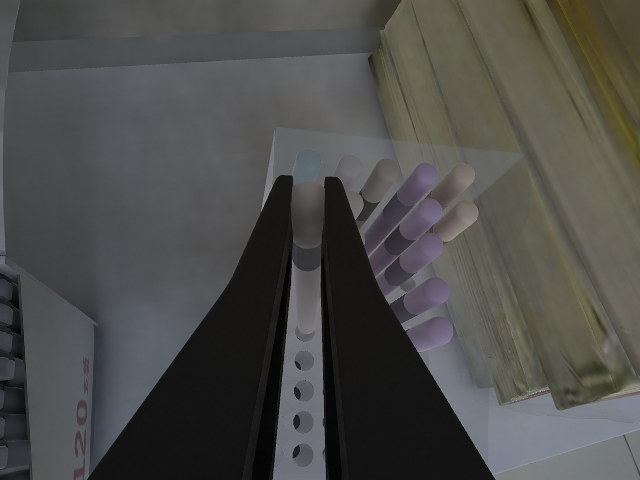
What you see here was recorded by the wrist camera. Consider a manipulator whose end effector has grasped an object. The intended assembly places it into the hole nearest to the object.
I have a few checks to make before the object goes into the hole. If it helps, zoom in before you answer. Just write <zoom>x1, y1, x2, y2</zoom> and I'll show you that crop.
<zoom>270, 280, 370, 380</zoom>
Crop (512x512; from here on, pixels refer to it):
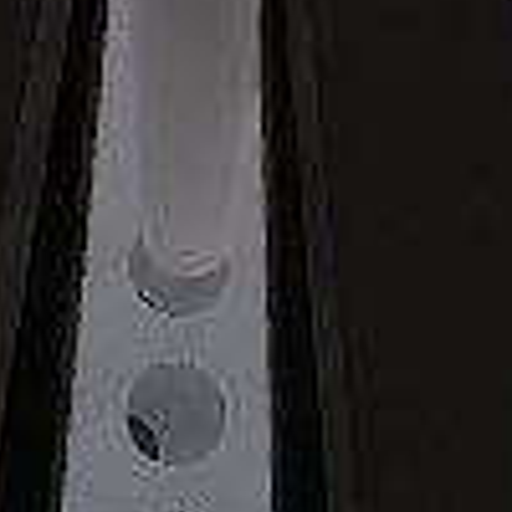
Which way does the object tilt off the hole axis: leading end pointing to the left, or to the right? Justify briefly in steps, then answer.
Leading end at (188, 235)
50 mm back along its center line: (190, 100)
If it were straight, that would be at (295, 112)
The difference has a component of 103.2 px to the left
At about 13.34 px/mm, that's 103.2 / 13.34 = 7.7 mm
Its rear end leans asin(7.7 / 50) = 9° that way, so its leading end points to the right
Answer: right
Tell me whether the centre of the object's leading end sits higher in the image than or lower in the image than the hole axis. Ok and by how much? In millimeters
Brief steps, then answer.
Leading end at (188, 235), hole at (178, 265)
Gap along the axis ≈ 7.4 mm
Pushed straight in, it lands at (176, 249)
Its miss has a component of 16.6 px toward the top of the picture
Scale that way ≈ 10.47 px/mm
Offset = 16.6 / 10.47 = 1.6 mm
Answer: higher, 1.6 mm
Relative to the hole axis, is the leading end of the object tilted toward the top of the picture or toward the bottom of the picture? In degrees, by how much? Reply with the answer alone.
down, 1°
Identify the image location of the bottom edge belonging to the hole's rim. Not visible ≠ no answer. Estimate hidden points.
(178, 317)
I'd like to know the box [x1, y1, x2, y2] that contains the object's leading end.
[142, 189, 234, 281]
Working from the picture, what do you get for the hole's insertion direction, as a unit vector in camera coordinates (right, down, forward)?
[-0.18, 0.35, 0.92]
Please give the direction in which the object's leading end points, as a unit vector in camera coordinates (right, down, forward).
[-0.03, 0.37, 0.93]
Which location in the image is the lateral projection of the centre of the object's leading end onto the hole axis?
(191, 252)
